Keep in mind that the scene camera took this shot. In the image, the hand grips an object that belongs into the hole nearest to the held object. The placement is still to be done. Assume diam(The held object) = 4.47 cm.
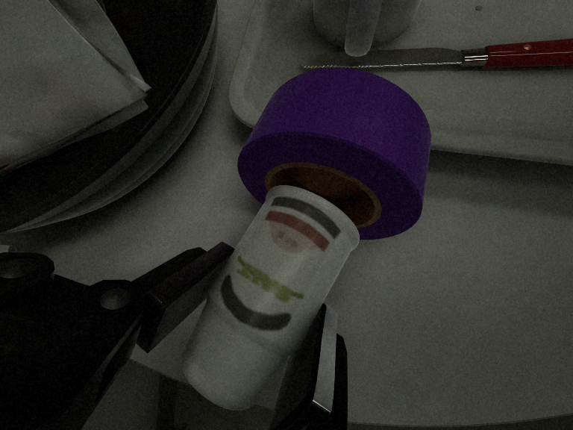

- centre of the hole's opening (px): (319, 201)
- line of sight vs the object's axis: 67.7°
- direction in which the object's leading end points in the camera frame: [0.51, -0.79, 0.33]
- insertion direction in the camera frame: [0.34, -0.86, 0.37]
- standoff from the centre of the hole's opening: 8 mm
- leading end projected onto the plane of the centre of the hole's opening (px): (317, 201)
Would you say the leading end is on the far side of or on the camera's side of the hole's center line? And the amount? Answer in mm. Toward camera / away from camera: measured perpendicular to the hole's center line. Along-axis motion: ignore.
0 mm
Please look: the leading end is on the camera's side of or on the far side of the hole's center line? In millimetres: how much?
0 mm
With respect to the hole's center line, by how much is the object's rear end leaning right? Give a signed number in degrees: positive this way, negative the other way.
-10.5
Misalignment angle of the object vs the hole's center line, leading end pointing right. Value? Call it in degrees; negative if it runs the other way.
+10.5
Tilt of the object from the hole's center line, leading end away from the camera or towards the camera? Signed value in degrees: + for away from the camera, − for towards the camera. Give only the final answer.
-0.5
